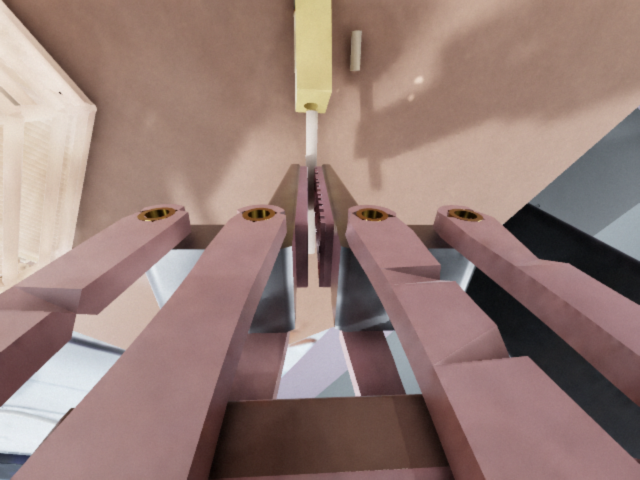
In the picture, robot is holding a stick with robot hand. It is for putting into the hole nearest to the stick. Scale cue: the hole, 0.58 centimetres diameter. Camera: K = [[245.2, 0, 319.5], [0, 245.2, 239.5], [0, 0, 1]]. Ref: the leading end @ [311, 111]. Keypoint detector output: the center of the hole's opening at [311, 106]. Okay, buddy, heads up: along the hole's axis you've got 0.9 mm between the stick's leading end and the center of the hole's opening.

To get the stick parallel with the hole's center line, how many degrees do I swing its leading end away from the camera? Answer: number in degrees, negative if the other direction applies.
+13.2
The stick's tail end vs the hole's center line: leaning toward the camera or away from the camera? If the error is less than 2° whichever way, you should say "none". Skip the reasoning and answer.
Away
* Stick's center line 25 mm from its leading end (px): [311, 173]
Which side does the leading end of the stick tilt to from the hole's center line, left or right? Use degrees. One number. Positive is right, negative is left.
+1.7
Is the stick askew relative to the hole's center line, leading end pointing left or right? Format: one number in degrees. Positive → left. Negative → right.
-1.7
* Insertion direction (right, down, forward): [-0.01, -1.00, -0.06]
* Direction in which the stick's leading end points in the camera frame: [0.02, -0.96, -0.29]
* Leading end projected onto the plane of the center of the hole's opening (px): [311, 109]
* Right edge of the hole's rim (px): [318, 106]
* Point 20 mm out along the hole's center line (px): [311, 156]
